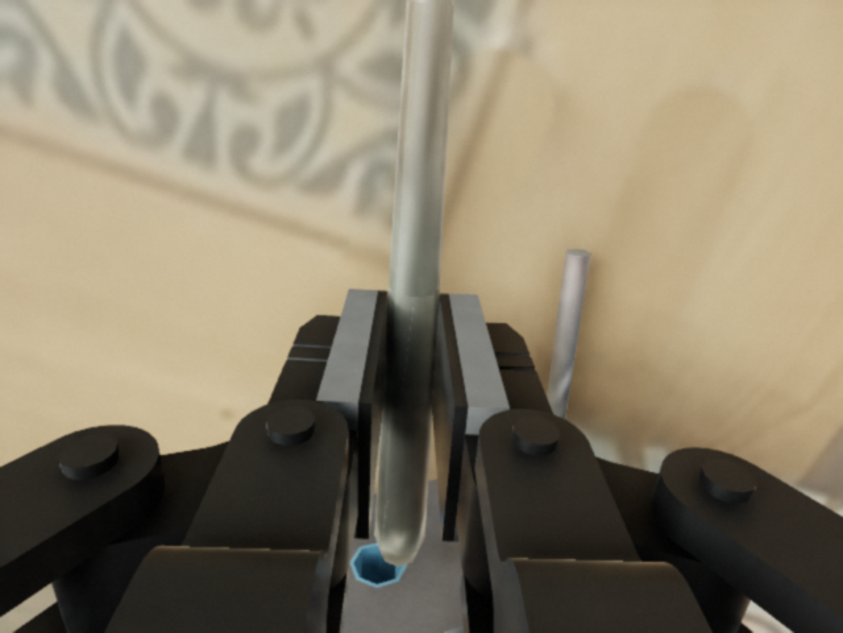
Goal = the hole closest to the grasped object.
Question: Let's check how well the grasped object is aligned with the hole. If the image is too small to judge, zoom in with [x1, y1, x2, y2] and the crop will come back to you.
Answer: [260, 313, 580, 633]
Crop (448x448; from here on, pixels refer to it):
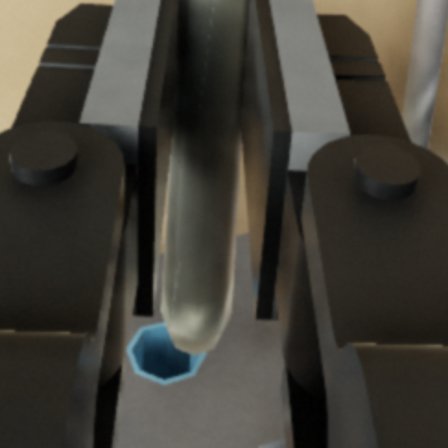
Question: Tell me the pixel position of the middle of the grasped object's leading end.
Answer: x=195, y=334
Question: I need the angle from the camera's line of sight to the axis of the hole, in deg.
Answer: 43°
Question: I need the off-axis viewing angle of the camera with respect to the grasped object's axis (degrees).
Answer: 44°
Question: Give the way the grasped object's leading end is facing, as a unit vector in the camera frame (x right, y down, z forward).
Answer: [-0.06, 0.91, 0.41]
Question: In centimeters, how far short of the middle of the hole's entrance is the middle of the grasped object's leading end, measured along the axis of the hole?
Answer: 0.9 cm
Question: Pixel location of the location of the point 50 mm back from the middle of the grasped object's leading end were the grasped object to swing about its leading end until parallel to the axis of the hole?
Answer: x=215, y=40
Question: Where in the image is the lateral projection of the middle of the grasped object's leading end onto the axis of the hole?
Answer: x=168, y=310
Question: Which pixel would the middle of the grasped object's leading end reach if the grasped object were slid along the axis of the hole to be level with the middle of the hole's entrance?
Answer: x=192, y=375
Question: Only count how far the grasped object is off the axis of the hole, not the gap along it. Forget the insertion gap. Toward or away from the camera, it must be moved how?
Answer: Away from the camera
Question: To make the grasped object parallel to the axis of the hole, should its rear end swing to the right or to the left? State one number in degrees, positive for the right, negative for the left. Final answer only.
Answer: 0
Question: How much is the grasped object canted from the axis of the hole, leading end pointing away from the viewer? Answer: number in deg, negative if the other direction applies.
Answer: 0
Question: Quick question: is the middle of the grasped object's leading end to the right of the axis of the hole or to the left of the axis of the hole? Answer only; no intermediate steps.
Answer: right
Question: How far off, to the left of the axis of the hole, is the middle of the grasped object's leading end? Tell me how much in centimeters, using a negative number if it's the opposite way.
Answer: -0.4
